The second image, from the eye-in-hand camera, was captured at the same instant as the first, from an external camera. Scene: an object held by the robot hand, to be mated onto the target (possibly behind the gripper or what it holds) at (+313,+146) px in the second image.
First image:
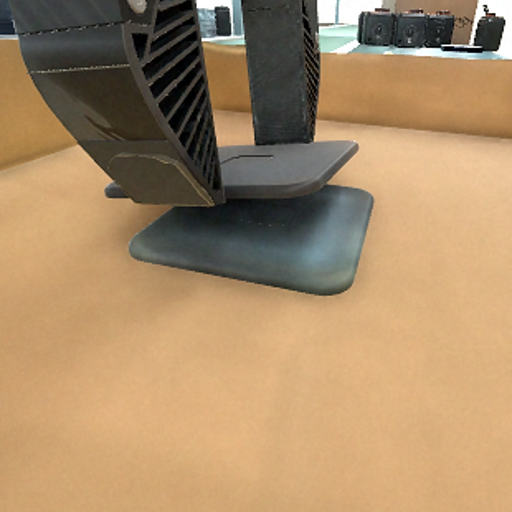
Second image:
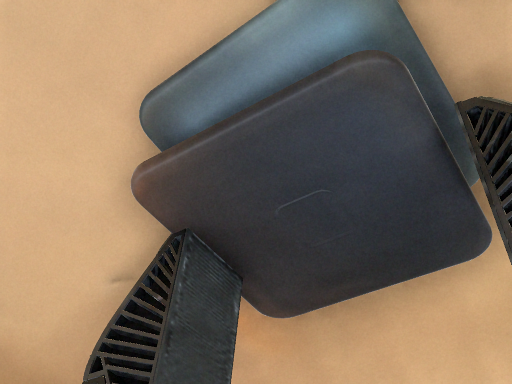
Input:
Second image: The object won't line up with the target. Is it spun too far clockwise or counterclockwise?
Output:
It's spun 3° too far clockwise.
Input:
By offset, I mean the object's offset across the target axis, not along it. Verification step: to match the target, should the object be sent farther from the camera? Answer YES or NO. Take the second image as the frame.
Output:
NO
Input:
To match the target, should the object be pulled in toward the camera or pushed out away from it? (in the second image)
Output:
Pulled in
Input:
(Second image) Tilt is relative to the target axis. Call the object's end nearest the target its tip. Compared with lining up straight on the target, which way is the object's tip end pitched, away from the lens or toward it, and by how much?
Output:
Toward the lens, 11°
